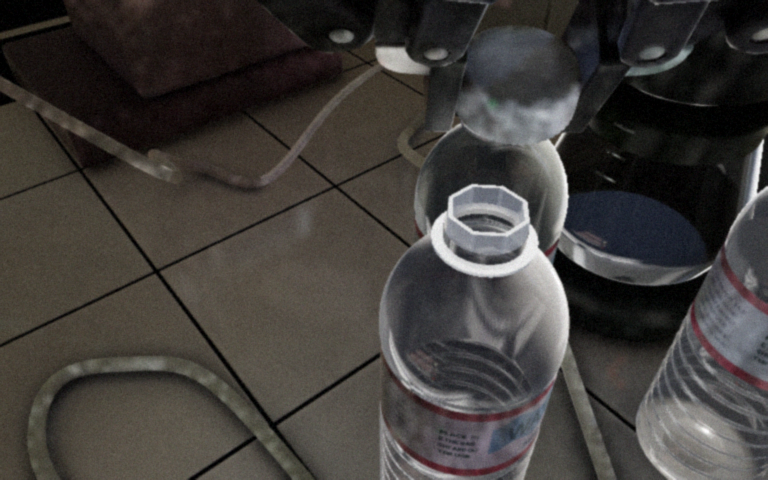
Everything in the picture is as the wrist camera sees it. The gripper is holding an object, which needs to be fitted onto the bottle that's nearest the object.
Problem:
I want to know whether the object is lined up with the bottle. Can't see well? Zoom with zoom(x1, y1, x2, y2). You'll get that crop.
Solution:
zoom(370, 0, 700, 330)
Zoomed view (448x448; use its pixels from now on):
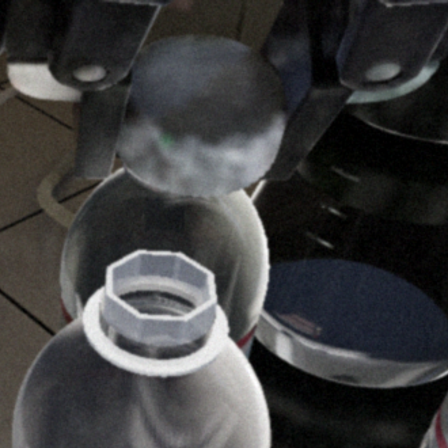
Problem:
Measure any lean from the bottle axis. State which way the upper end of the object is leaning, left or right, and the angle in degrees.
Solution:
Right, 3 degrees
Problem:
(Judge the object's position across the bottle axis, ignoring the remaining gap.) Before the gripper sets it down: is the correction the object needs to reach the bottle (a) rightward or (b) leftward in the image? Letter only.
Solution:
b
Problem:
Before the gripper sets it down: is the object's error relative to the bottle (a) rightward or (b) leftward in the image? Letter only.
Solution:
a
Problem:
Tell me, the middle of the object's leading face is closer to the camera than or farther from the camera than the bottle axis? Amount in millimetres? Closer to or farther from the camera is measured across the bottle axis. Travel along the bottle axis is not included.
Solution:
Closer, 1.9 mm
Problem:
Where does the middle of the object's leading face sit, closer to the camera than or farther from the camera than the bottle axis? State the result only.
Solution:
Closer
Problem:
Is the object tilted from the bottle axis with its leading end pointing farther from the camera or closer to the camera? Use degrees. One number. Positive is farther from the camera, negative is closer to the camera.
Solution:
+14
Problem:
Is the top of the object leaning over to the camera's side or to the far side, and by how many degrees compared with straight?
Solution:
To the camera's side, 14 degrees.
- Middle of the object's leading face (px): (192, 135)
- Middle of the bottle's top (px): (160, 283)
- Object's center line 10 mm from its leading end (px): (203, 92)
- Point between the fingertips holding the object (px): (178, 132)
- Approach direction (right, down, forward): [0.00, 0.74, 0.68]
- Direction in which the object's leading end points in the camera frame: [0.00, 0.54, 0.84]
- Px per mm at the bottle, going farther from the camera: 3.0
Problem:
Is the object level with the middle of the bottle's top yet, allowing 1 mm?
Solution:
No
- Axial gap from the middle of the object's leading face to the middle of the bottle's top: 36.5 mm
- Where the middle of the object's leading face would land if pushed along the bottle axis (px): (168, 290)
